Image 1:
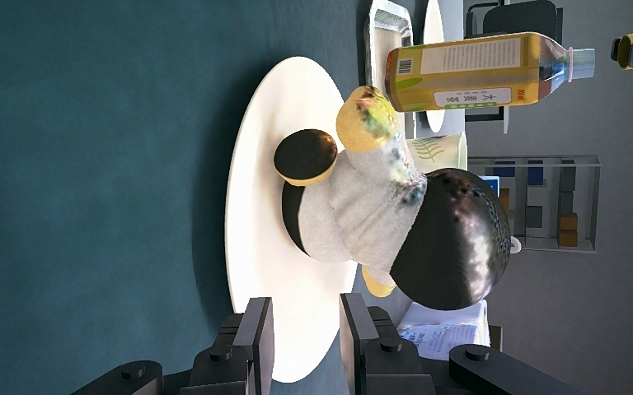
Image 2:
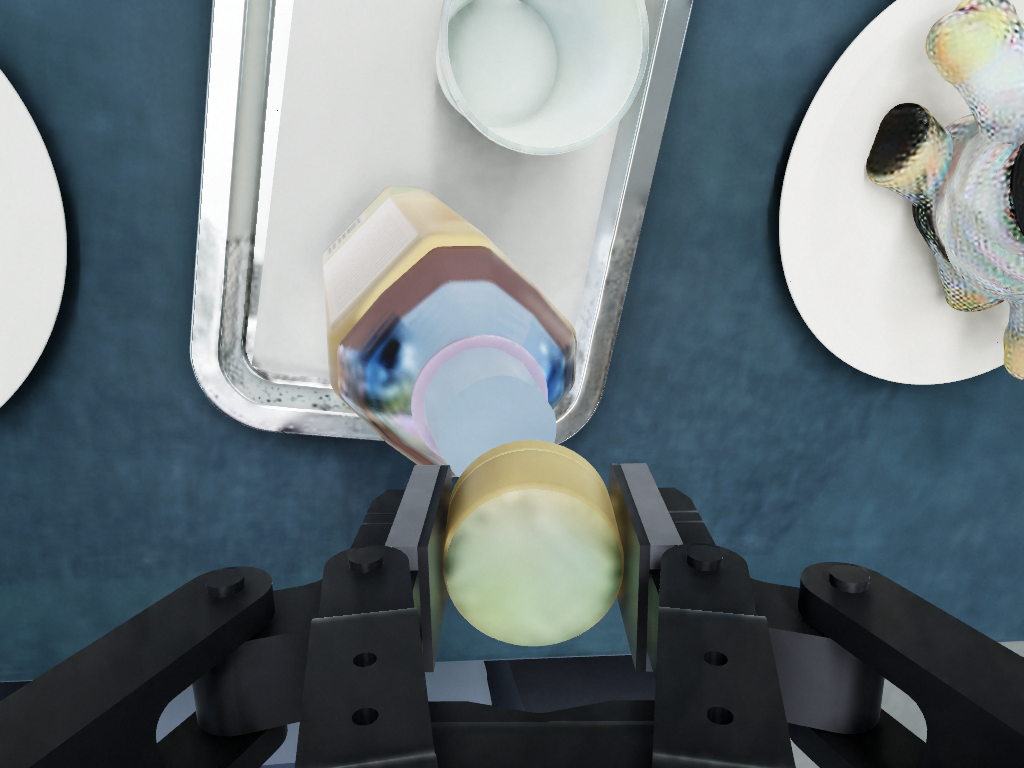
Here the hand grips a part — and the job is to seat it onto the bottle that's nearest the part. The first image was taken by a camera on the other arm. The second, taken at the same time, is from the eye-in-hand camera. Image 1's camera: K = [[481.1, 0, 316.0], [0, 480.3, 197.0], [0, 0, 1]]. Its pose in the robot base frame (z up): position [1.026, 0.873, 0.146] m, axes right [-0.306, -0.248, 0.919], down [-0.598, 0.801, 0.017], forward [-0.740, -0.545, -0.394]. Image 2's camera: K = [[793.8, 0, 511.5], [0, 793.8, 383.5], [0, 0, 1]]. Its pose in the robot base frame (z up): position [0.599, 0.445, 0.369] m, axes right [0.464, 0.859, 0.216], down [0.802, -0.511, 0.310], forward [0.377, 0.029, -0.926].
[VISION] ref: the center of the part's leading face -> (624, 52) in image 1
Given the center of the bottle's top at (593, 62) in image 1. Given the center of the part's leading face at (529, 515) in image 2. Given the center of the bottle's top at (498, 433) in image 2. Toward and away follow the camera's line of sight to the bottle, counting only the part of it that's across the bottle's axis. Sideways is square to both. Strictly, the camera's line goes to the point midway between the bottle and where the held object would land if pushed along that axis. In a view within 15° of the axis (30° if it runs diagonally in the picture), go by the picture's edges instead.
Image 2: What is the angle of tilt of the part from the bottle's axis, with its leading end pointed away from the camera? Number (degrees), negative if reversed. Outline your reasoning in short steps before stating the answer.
Leading end at (529, 515)
20 mm back along its center line: (532, 567)
If it were straight, that would be at (557, 569)
The difference has a component of 11.6 px towards the camera
At about 4.87 px/mm, that's 11.6 / 4.87 = 2.4 mm
Its tail end leans asin(2.4 / 20) = 7° that way, so its leading end points away from the camera
Answer: 7
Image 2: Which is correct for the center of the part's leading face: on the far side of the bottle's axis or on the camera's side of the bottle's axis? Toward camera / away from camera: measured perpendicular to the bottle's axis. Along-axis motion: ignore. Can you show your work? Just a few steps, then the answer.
Image 2: leading end at (529, 515), bottle at (498, 433)
Image 1: leading end at (624, 52), bottle at (593, 62)
Let g be the gap along the axis, d the offset away from image 2's camera, and s the offset to the right in image 2
s ≈ -2.1 mm
In image 2 it looks 17.2 mm out along the axis: 0.42 g + 0.91 d + 0.01 s = 17.2
In image 1 it looks 25.3 mm out along the axis: 0.99 g + 0.06 d + 0.09 s = 25.3
Solving: g = 25.3 mm, d = 7.2 mm
Answer: far side
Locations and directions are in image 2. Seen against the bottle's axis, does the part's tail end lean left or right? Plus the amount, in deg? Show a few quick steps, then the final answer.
Leading end at (529, 515)
20 mm back along its center line: (532, 567)
If it were straight, that would be at (557, 569)
The difference has a component of 21.2 px left
At about 5.8 px/mm, that's 21.2 / 5.8 = 3.7 mm
Its tail end leans asin(3.7 / 20) = 11° that way, so its leading end points right
Answer: left, 11°
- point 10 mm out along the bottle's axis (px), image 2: (507, 450)
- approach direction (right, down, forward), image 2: [-0.22, -0.31, 0.93]
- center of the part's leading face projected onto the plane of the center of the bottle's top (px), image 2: (503, 464)
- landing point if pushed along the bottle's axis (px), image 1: (594, 55)
